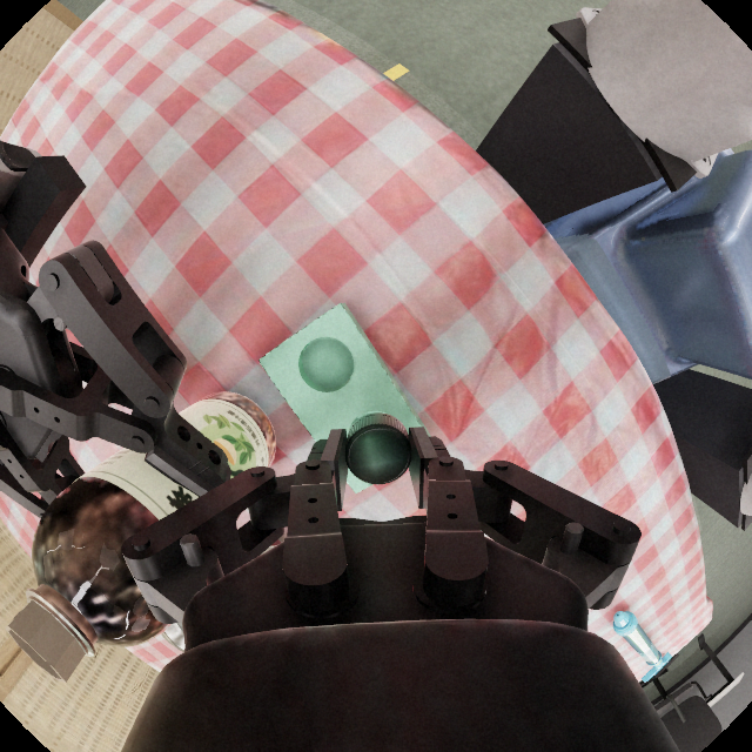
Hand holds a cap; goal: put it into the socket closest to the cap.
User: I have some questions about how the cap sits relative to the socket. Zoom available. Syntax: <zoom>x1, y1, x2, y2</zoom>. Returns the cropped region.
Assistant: <zoom>310, 360, 460, 510</zoom>
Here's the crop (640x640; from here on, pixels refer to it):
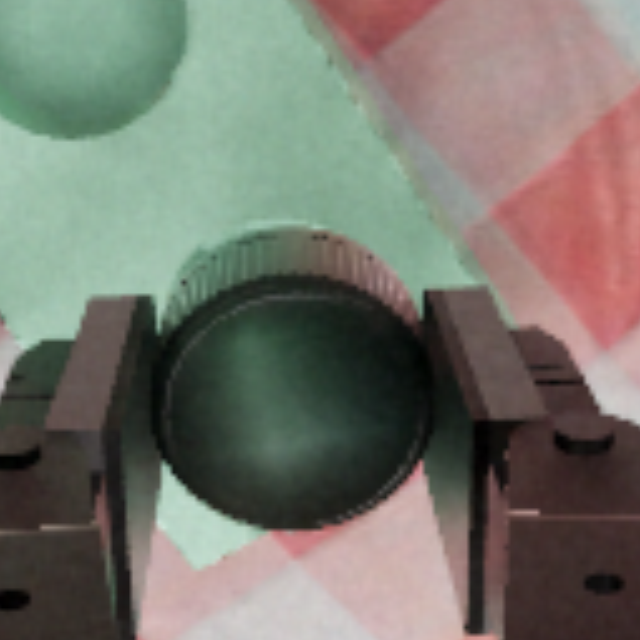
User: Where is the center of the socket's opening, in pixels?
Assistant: (277, 326)
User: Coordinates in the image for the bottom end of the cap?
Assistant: (290, 350)
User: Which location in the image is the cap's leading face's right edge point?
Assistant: (423, 348)
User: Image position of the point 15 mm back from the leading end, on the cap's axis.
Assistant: (293, 404)
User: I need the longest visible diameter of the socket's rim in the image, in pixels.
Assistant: 230 px
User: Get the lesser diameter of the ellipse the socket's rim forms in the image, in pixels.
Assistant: 208 px
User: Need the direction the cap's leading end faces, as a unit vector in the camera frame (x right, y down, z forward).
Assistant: [-0.01, -0.19, 0.98]
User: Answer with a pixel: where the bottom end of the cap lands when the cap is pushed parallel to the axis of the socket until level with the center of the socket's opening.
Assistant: (289, 260)
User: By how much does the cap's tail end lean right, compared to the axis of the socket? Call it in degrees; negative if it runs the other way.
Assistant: 1
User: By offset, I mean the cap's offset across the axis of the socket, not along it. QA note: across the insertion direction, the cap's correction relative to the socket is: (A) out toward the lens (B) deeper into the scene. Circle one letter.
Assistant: B
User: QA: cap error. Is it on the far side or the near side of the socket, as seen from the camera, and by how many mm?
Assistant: Near side, 9 mm
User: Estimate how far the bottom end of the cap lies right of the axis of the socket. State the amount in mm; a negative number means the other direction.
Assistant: 2
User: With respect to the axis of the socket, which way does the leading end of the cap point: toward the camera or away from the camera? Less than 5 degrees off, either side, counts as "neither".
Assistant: neither
